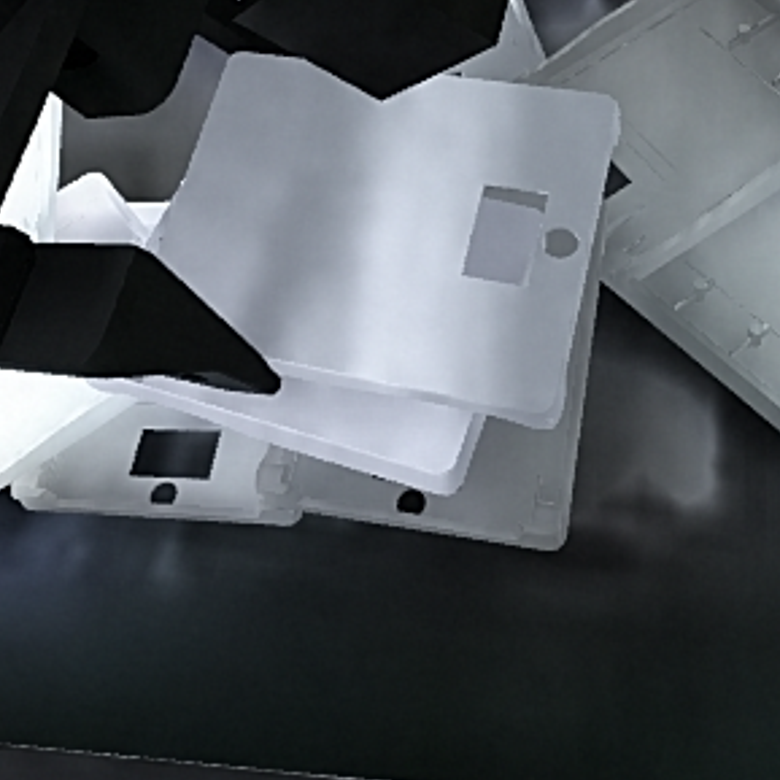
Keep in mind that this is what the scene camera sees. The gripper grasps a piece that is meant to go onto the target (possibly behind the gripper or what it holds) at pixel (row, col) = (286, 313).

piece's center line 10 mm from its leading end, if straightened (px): (377, 203)

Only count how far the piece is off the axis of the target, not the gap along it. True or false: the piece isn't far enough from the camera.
True

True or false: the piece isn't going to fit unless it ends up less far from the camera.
False
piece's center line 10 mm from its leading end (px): (372, 212)
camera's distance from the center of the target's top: 27.6 cm
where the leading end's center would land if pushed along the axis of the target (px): (394, 280)

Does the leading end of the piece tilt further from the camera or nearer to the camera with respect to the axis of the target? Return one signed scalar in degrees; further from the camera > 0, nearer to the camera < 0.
10
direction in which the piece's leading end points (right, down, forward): [0.24, 0.48, 0.84]

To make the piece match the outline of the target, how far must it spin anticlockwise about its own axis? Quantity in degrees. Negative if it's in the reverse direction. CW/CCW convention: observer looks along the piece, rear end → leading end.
-3
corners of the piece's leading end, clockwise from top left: (244, 71), (623, 117), (558, 434), (145, 346)
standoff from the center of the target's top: 17.4 mm
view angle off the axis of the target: 36 deg
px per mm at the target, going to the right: 4.6
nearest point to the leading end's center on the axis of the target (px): (299, 239)

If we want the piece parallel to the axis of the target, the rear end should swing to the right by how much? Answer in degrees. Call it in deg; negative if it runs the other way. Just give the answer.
8

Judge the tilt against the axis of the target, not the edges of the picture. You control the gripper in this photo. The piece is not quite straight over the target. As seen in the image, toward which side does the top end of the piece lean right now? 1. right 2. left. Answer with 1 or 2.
2
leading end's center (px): (383, 232)
